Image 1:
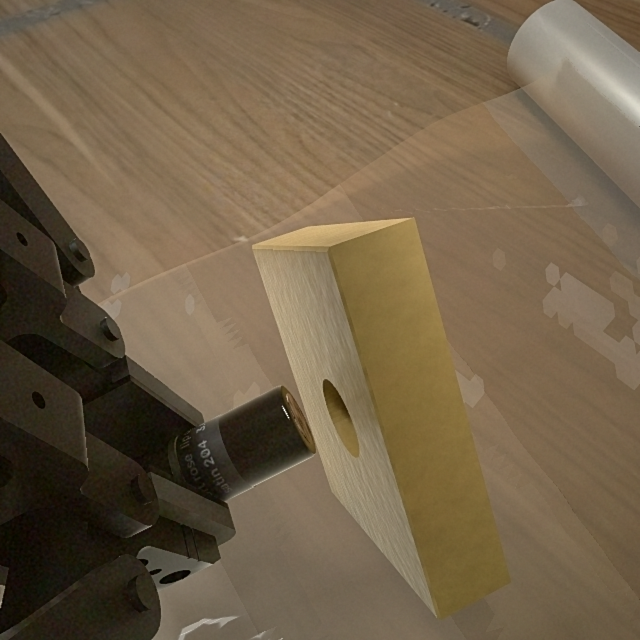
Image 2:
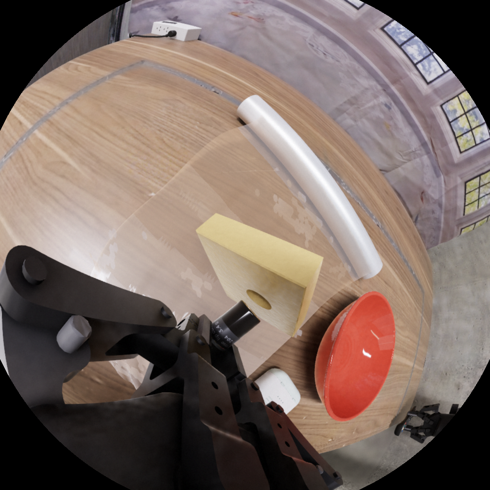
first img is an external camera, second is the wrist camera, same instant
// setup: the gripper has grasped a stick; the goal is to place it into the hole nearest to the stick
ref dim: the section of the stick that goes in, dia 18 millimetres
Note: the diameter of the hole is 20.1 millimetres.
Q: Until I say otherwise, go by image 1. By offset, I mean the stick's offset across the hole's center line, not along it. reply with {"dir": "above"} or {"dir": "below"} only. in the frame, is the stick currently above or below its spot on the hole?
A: {"dir": "above"}
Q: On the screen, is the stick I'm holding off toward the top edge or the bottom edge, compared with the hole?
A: top
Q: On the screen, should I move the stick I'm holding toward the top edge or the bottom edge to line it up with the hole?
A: bottom
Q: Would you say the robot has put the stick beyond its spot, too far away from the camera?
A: No
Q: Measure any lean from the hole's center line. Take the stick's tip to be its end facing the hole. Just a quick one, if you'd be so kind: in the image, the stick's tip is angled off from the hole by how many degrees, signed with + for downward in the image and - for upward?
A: -4°
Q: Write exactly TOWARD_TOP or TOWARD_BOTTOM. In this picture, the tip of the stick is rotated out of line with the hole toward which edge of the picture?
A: TOWARD_TOP
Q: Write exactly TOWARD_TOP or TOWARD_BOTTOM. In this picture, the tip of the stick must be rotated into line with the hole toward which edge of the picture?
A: TOWARD_BOTTOM
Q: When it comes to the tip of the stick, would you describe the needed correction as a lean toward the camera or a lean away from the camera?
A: Away
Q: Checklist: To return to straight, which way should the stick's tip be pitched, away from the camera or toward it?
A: The tip should be pitched 19° away from the camera.
